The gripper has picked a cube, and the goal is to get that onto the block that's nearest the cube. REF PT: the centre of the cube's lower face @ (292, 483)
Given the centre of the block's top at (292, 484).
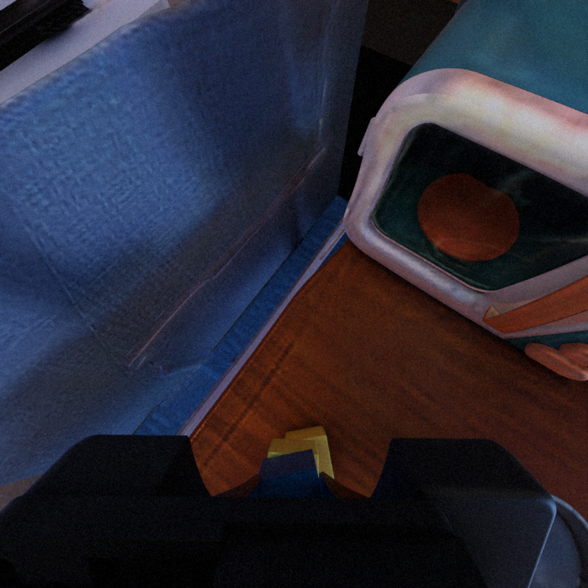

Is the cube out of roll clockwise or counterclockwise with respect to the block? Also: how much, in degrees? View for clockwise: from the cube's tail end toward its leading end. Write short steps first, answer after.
Across its leading end, its midline runs from (266, 488) to (317, 477)
Matched to the block, that would run from (265, 483) to (318, 483)
So it's rolled about 11° counterclockwise
Answer: counterclockwise, 11°
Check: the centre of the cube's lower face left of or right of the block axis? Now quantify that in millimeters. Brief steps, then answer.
Leading end at (292, 483), block at (292, 484)
Gap along the axis ≈ 0.6 mm
Pushed straight on, it lands at (292, 482)
Its miss has a component of 0.7 px left
Scale that way ≈ 1.83 px/mm
Offset = 0.7 / 1.83 = 0.4 mm
Answer: left, 0.4 mm
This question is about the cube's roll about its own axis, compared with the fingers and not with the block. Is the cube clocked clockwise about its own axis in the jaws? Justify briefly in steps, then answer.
Across its leading end, its midline runs from (266, 488) to (317, 477)
Square in the fingers, that would run from (265, 483) to (318, 483)
So it's rolled about 11° counterclockwise
Answer: no
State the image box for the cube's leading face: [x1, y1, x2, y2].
[262, 448, 323, 520]
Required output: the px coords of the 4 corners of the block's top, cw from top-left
(267, 452), (318, 452), (319, 518), (265, 517)
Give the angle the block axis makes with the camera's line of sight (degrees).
21°
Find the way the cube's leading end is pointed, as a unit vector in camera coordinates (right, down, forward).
[0.00, 0.25, 0.97]
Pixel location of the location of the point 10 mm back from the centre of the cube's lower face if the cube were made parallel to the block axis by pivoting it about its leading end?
(291, 491)
